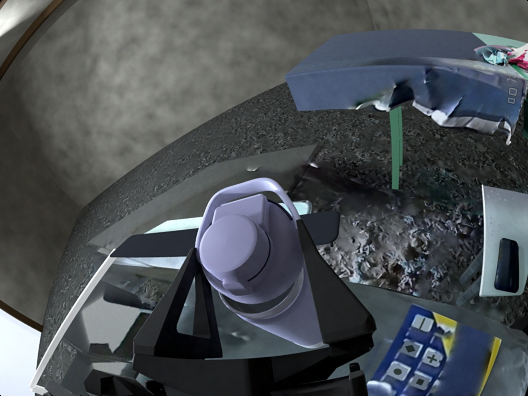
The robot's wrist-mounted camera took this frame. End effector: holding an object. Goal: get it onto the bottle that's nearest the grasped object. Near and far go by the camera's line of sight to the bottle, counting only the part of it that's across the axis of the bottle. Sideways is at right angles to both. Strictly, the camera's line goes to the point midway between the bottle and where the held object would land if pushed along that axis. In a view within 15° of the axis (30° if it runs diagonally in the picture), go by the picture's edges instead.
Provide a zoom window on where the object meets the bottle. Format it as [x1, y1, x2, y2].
[170, 160, 360, 350]
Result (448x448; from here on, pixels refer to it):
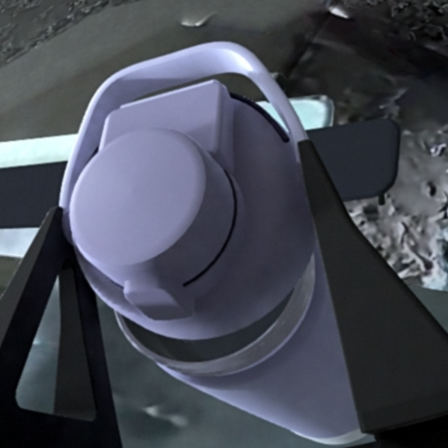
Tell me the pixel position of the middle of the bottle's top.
(201,265)
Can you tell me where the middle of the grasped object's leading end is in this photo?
(204,225)
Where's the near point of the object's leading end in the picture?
(282,303)
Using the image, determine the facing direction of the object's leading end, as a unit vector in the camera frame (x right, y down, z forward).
[0.35, 0.59, 0.73]
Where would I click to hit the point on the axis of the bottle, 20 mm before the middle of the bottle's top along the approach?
(171,235)
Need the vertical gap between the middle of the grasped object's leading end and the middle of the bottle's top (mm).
6 mm
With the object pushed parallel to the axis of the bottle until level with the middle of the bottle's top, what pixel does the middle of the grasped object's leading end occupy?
(212,234)
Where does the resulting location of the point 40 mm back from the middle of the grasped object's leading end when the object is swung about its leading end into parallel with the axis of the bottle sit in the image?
(139,148)
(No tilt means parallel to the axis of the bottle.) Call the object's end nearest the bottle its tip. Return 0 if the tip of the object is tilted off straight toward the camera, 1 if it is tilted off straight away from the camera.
1
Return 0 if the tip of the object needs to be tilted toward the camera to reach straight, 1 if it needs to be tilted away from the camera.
0
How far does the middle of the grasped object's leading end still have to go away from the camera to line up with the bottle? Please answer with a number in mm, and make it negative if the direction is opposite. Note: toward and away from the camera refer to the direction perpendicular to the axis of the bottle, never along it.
-6
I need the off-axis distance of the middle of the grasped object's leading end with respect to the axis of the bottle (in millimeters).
10 mm
